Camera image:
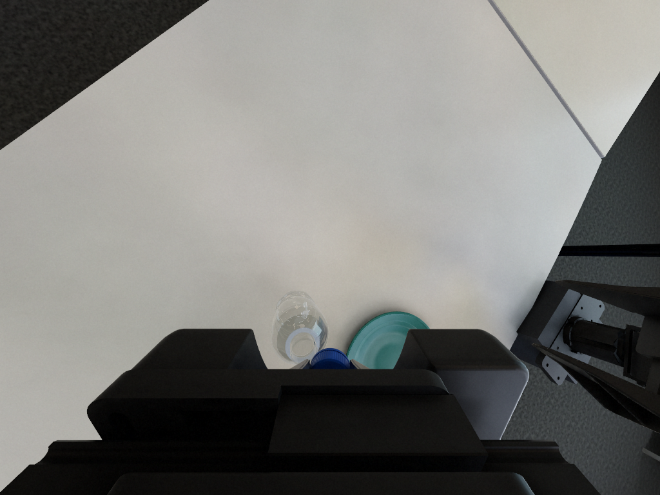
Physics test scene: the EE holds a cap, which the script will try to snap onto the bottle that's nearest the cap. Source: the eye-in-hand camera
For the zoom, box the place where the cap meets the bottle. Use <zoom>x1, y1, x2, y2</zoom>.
<zoom>270, 290, 370, 390</zoom>
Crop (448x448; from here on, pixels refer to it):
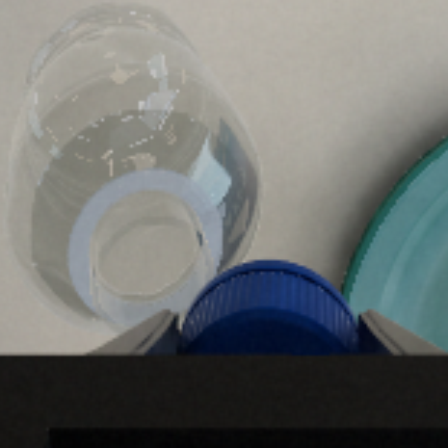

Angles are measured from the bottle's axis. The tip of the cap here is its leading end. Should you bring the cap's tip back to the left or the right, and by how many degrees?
The left, 15°

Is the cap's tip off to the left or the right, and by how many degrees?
The right, 15°

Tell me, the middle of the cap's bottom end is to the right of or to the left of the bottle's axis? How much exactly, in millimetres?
15.7 mm right
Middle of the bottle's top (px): (153, 278)
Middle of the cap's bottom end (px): (270, 351)
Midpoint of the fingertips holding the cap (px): (260, 334)
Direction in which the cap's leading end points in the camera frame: [0.03, 0.01, 1.00]
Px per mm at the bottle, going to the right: 5.4
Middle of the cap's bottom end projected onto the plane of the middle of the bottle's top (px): (234, 262)
